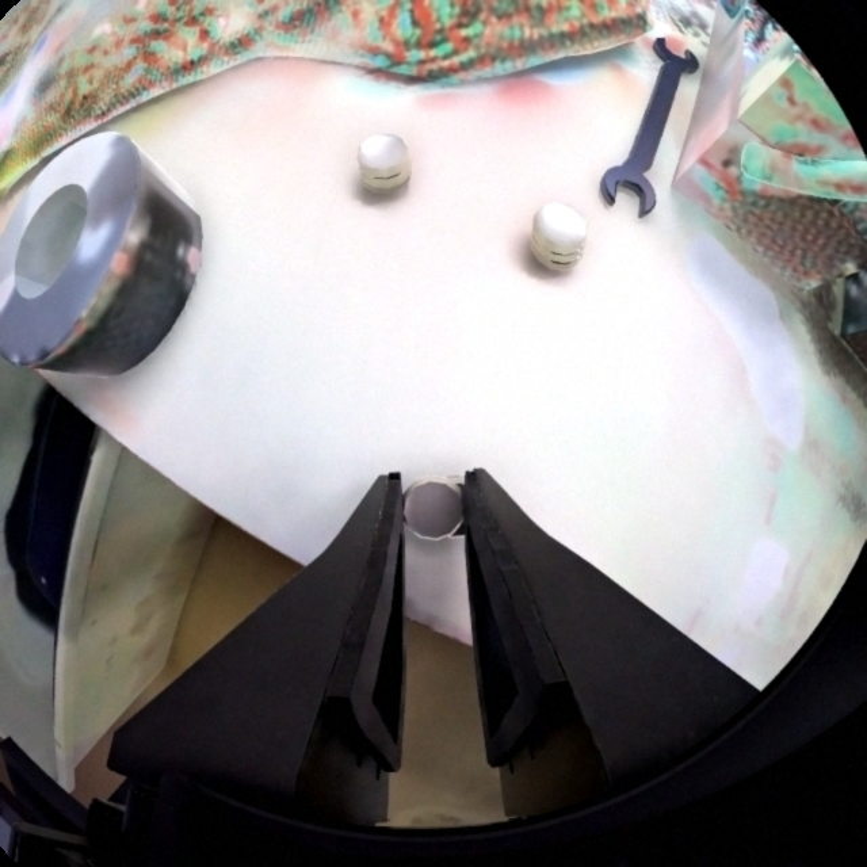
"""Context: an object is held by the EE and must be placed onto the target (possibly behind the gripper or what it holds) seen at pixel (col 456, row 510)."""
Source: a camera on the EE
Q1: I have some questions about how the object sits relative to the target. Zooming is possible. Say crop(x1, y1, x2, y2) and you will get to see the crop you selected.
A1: crop(370, 410, 530, 570)
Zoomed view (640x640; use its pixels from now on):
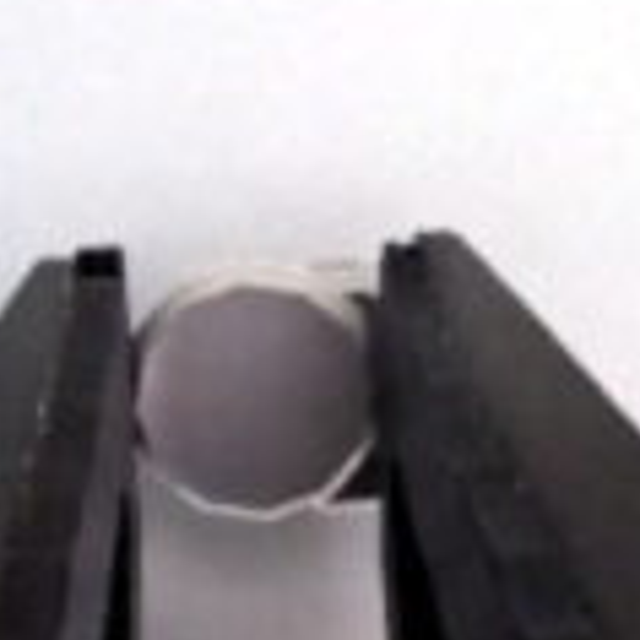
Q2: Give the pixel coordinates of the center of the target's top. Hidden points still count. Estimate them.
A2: (347, 398)
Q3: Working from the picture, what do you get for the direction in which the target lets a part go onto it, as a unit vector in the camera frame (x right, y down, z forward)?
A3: [0.00, -0.01, 1.00]
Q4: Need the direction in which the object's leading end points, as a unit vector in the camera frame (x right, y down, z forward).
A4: [-0.02, -0.07, 1.00]
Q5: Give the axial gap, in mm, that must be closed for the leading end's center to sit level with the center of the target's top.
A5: Hard to tell from nearly end-on: probably 0 to 7 mm. A side view would settle it.
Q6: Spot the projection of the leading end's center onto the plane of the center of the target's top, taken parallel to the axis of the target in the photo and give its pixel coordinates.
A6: (253, 373)
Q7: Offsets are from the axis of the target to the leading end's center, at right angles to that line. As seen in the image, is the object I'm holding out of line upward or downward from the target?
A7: upward
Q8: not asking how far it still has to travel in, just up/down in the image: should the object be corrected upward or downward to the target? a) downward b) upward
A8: a
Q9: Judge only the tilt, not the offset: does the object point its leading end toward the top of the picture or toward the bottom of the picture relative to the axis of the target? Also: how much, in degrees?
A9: Up, 3.1 degrees
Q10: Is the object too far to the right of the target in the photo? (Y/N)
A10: N
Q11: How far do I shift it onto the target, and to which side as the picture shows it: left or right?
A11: 6.2 mm to the right
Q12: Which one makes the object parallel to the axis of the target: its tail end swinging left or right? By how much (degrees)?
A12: Left, 1.2 degrees
